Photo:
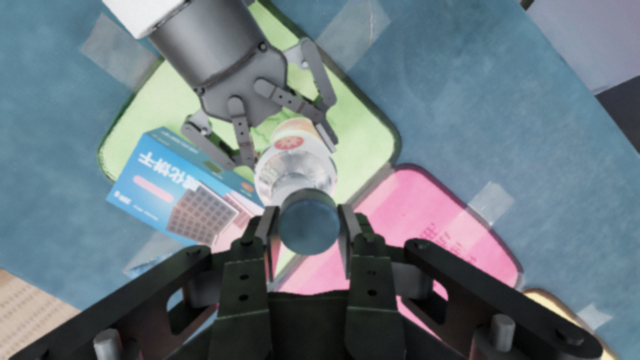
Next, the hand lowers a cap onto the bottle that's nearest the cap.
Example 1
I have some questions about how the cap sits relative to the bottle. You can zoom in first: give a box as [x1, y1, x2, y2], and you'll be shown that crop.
[230, 130, 380, 280]
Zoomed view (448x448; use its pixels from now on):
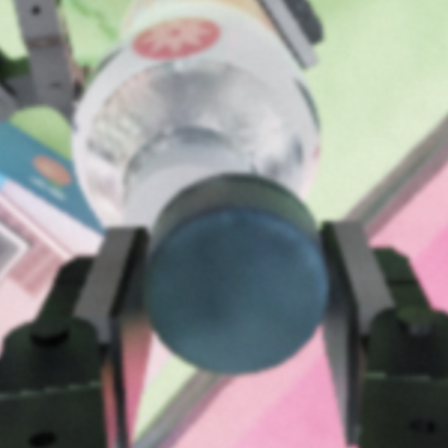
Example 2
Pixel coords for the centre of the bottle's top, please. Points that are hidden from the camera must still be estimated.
(188, 227)
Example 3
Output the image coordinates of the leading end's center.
(235, 253)
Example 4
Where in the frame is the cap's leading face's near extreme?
(240, 171)
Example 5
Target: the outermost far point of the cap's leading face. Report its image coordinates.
(231, 332)
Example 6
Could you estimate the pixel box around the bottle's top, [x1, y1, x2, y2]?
[123, 165, 253, 286]
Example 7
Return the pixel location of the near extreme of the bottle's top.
(190, 164)
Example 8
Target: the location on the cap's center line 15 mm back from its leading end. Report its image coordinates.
(235, 290)
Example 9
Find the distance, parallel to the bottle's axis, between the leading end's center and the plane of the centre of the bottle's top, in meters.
0.0218 m
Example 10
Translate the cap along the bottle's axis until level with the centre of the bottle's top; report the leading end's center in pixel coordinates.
(234, 210)
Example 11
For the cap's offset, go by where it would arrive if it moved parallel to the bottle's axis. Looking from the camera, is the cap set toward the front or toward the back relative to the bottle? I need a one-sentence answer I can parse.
It is set toward the front.
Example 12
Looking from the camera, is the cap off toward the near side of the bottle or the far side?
Near side
